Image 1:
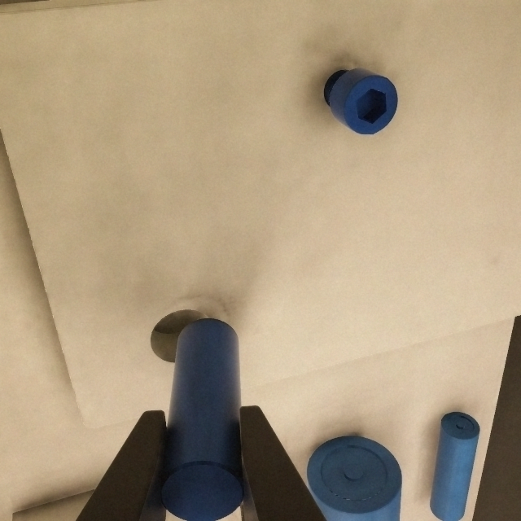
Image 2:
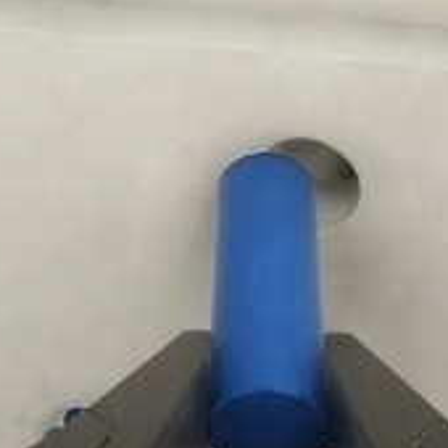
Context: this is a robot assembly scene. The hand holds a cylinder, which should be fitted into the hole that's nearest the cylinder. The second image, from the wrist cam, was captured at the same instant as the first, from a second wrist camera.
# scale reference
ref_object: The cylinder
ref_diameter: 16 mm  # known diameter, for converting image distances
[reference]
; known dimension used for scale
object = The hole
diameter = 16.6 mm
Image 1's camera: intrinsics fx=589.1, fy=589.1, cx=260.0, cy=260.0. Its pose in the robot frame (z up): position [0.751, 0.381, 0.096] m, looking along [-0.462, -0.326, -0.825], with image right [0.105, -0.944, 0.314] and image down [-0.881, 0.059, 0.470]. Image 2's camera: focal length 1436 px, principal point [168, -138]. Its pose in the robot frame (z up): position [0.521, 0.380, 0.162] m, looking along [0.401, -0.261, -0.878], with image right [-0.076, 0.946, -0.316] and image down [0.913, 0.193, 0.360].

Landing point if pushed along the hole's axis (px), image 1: [204, 333]
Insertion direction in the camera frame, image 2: [0.32, -0.36, 0.88]
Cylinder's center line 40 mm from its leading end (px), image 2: [267, 379]
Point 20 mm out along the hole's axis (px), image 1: [200, 385]

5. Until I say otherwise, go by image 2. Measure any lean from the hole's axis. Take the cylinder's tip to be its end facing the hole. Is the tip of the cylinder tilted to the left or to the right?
The tip is tilted to the left.

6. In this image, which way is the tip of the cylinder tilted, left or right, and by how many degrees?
Left, 15 degrees
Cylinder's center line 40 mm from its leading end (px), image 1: [203, 457]

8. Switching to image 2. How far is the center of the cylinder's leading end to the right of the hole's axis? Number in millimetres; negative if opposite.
-5.6

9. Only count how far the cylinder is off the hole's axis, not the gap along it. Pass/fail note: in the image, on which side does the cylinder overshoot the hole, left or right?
Left
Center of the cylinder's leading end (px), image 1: [208, 343]
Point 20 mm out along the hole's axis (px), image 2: [276, 259]
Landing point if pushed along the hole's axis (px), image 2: [272, 176]
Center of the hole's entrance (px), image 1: [182, 337]
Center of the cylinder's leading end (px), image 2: [265, 192]
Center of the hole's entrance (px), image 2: [308, 184]

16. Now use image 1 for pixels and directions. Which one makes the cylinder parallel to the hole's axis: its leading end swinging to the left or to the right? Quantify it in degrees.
Left, 14 deg

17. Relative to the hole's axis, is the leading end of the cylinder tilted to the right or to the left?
Right
